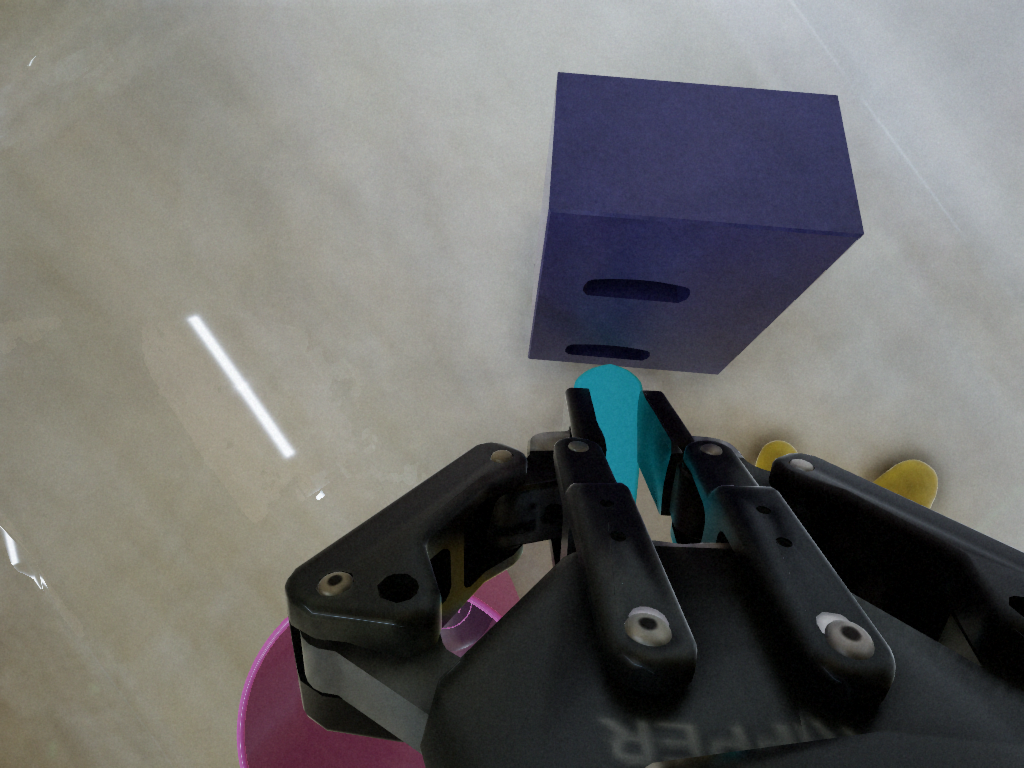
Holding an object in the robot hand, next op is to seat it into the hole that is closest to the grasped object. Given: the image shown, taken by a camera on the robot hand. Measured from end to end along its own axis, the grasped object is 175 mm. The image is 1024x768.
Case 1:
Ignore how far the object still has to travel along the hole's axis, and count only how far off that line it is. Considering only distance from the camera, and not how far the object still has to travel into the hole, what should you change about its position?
Move it closer to the camera

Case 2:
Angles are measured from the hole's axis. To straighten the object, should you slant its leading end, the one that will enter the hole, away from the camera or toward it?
away

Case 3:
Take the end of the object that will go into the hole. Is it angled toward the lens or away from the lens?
Toward the lens

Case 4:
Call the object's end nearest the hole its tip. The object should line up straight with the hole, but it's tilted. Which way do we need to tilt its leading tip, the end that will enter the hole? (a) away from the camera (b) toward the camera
a
